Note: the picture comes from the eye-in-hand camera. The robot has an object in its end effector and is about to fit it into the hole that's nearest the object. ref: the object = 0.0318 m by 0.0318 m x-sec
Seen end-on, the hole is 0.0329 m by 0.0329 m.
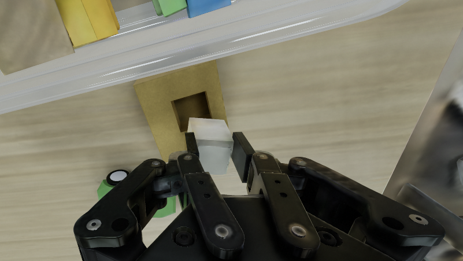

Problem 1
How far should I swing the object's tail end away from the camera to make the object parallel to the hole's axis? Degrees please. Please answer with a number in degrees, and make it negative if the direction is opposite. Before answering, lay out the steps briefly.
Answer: Leading end at (204, 133)
30 mm back along its center line: (208, 151)
If it were straight, that would be at (208, 150)
The difference has a component of 1.1 px farther from the camera
At about 1.03 px/mm, that's 1.1 / 1.03 = 1.1 mm
Its tail end leans asin(1.1 / 30) = 2° that way, so its leading end points closer to the camera
Answer: -2
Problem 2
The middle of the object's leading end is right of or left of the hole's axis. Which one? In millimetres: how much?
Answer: Right, 5.9 mm
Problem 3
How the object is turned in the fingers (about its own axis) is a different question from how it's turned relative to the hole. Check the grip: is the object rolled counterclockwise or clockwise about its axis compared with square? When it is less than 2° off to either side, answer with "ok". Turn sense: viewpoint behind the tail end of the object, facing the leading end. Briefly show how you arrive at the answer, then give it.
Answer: Across its leading end, its midline runs from (187, 132) to (220, 135)
Square in the fingers, that would run from (187, 134) to (220, 133)
So it's rolled about 6° clockwise
Answer: Clockwise
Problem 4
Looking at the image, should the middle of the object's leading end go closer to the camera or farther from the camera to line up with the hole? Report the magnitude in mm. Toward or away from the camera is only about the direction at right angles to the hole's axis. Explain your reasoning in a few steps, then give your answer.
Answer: Leading end at (204, 133), hole at (192, 112)
Gap along the axis ≈ 8.8 mm
Pushed straight in, it lands at (202, 129)
Its miss has a component of 19.0 px farther from the camera
Scale that way ≈ 0.96 px/mm
Offset = 19.0 / 0.96 = 19.8 mm
Answer: Closer, 19.8 mm
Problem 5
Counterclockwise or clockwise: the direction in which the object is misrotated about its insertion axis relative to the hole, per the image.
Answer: clockwise
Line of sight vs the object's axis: 30°
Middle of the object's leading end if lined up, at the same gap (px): (193, 116)
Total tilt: 2°
